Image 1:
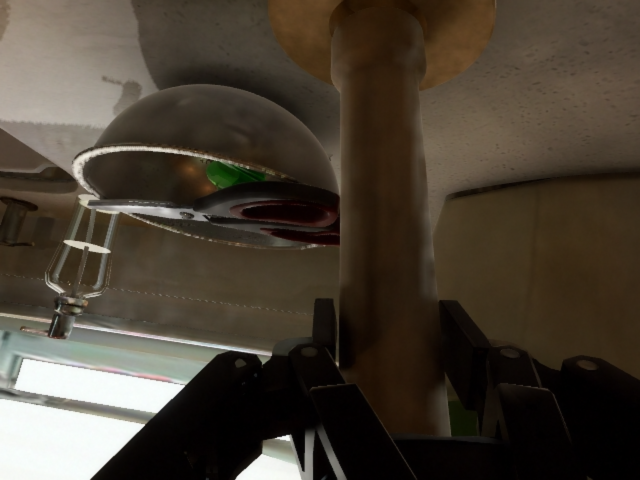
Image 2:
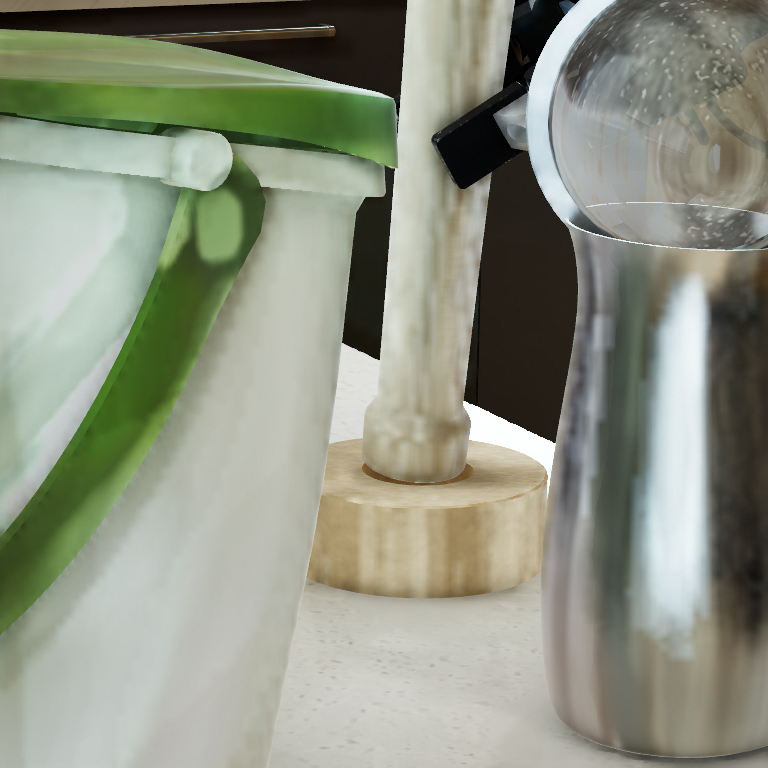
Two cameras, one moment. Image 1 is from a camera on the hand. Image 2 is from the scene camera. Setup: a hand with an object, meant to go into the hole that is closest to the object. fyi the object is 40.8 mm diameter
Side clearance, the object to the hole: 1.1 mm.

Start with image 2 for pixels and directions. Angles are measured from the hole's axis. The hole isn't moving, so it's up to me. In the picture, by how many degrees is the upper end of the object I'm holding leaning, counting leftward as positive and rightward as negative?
-4°
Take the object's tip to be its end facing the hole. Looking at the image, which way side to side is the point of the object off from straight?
Left
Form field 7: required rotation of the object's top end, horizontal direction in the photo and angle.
Left, 4°
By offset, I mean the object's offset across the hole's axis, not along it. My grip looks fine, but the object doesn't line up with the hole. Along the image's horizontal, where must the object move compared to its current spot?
To the right of it.
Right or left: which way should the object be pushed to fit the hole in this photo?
It should be pushed to the right.
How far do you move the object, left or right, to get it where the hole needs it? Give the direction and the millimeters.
1.8 mm right
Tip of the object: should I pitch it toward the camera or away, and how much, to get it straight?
Toward, 7°
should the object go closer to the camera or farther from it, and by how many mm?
farther from the camera, 1.1 mm
